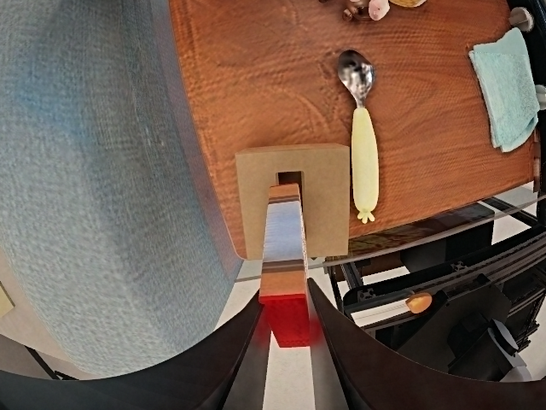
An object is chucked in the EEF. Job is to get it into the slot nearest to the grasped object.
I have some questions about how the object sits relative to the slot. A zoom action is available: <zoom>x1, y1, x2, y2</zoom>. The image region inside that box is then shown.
<zoom>190, 160, 410, 380</zoom>
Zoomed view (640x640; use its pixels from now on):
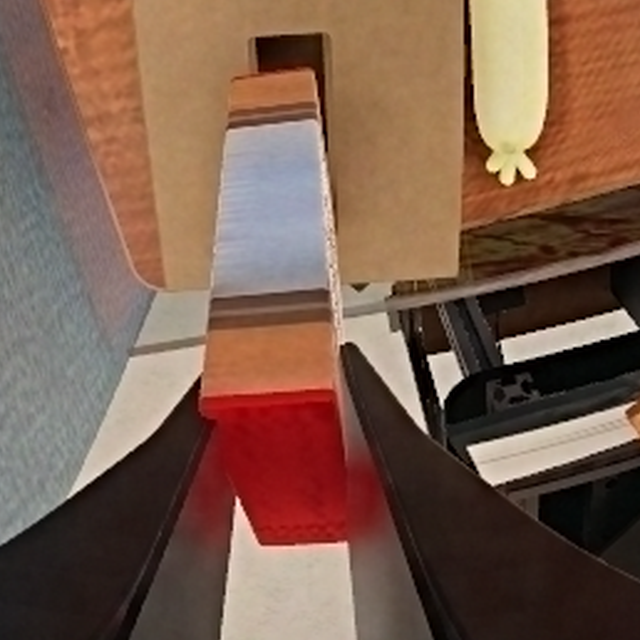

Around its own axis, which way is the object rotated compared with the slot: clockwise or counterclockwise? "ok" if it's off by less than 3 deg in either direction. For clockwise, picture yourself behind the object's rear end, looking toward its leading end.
counterclockwise

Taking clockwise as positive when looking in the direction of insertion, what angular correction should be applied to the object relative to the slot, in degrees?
5°

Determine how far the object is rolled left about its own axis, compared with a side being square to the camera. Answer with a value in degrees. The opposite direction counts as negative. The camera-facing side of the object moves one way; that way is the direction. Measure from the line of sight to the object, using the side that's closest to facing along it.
7

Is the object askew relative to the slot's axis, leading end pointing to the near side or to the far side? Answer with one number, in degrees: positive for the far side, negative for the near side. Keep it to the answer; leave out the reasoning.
-19

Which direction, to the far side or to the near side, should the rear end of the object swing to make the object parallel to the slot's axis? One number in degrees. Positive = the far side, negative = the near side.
-19

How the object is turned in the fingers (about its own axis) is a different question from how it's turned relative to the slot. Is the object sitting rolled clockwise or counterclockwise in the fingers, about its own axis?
counterclockwise

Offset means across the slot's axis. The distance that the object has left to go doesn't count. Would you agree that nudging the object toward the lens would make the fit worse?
No

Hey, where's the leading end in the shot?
[288, 164]

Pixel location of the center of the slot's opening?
[295, 142]

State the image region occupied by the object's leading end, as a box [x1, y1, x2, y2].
[230, 64, 336, 245]

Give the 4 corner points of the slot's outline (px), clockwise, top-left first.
[246, 37], [330, 32], [338, 238], [261, 242]

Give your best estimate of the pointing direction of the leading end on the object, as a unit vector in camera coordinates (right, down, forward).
[0.04, -0.59, 0.81]

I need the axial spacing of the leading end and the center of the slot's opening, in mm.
10 mm

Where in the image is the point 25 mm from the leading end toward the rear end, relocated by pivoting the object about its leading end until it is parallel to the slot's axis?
[289, 210]

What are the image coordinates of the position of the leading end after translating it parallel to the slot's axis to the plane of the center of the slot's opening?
[288, 149]
